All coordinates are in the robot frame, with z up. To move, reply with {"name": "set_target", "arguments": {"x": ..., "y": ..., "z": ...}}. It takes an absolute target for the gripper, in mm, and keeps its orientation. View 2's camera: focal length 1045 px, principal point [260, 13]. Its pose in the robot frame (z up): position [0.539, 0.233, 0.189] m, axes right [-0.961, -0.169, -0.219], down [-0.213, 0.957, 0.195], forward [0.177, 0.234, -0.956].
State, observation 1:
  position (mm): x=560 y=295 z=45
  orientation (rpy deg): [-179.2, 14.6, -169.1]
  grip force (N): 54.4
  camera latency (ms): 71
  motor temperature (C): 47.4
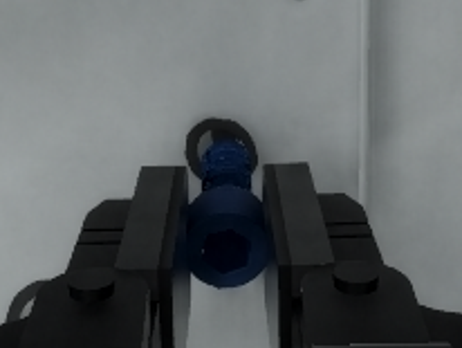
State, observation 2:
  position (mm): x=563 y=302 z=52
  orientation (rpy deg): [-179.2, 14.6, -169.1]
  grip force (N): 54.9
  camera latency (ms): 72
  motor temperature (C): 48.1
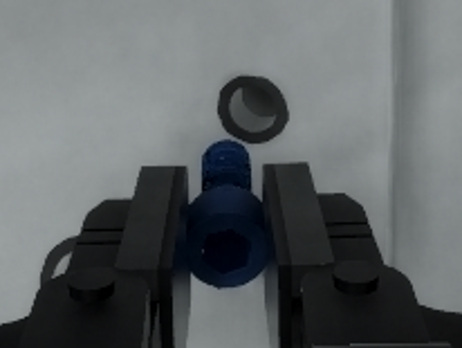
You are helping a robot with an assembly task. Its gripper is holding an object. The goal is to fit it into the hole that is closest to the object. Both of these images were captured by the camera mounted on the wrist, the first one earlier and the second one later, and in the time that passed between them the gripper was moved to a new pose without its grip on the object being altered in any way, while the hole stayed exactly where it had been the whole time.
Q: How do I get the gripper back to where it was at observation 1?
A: {"name": "set_target", "arguments": {"x": 560, "y": 295, "z": 45}}
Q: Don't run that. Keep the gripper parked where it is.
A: {"name": "set_target", "arguments": {"x": 563, "y": 302, "z": 52}}
